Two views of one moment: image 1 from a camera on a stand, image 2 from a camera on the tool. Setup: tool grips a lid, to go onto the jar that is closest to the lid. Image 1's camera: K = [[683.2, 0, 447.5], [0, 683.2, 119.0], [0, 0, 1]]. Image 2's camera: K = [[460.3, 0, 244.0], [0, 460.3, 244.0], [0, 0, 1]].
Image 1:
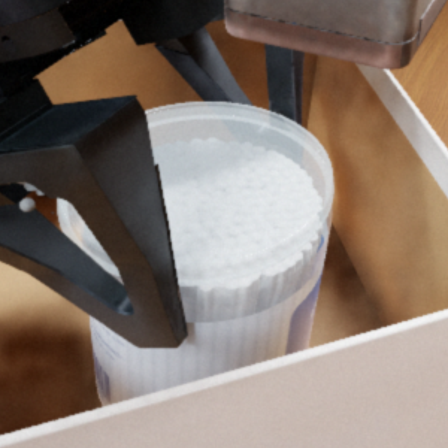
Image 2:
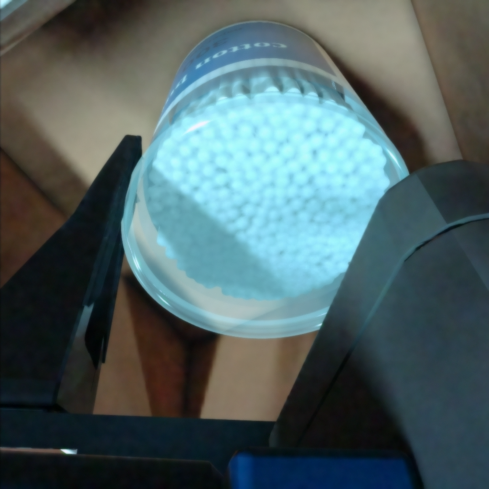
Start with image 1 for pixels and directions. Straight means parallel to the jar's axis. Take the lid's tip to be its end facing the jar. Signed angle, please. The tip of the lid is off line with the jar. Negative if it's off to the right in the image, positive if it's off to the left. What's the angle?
-4°
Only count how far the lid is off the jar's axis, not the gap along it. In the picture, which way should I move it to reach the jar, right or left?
right
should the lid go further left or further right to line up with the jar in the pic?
further right
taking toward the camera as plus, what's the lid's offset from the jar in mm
-1 mm
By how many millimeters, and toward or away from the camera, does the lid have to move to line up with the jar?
1 mm toward the camera.
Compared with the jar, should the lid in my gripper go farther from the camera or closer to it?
It should go closer to the camera.
